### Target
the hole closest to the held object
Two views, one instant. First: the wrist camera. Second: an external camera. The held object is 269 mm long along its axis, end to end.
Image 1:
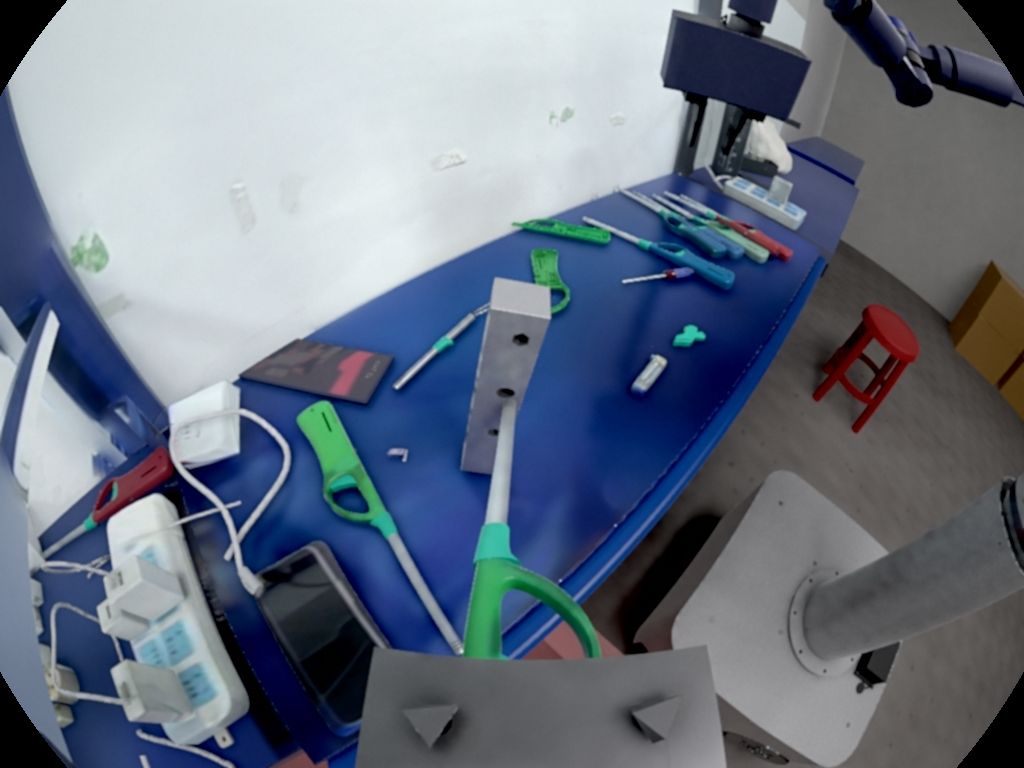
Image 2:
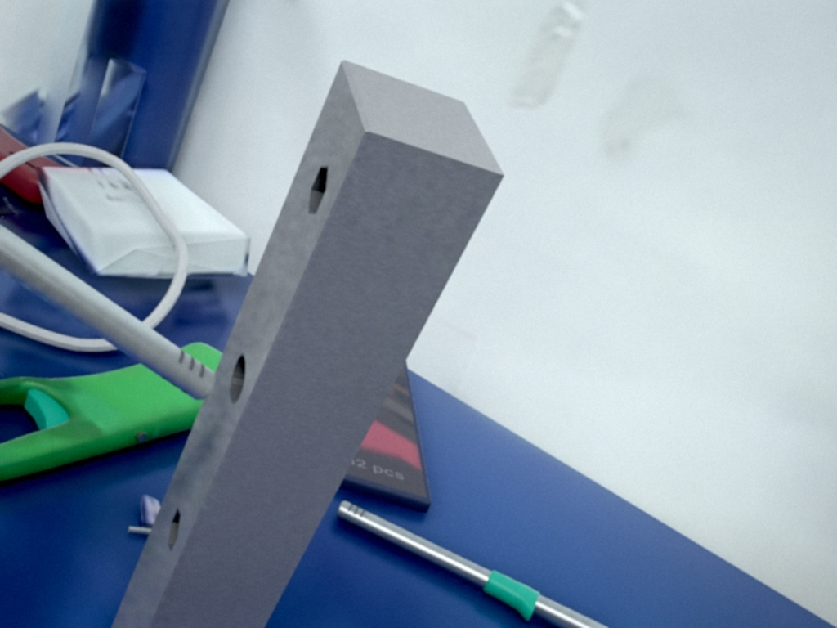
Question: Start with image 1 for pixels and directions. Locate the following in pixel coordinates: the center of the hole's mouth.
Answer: x=505, y=392

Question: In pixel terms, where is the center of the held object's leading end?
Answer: x=509, y=402

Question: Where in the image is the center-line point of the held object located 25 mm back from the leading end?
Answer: x=508, y=423

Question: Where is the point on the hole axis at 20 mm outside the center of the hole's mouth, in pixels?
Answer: x=503, y=418

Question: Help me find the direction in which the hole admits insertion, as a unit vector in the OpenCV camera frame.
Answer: [0.05, -0.77, 0.64]

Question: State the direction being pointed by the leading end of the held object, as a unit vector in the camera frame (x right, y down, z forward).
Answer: [0.02, -0.45, 0.89]

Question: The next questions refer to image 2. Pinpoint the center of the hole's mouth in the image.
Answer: x=238, y=379

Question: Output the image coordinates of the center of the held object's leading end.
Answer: x=208, y=388

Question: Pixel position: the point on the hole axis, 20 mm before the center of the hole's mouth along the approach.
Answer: x=143, y=360

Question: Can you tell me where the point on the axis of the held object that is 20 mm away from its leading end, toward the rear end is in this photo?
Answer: x=129, y=337

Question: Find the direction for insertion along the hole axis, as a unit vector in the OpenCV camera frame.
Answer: [0.89, 0.22, 0.39]

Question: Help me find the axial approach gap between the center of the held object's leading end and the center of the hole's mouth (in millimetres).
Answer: 6

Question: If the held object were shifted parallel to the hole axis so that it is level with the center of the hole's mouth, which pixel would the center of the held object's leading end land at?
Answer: x=236, y=394

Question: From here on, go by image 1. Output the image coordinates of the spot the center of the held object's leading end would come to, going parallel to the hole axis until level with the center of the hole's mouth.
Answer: x=510, y=395

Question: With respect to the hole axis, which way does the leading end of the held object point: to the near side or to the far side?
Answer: far side

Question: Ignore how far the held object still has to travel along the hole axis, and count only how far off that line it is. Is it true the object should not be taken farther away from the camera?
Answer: Yes

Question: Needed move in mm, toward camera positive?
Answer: 2 mm
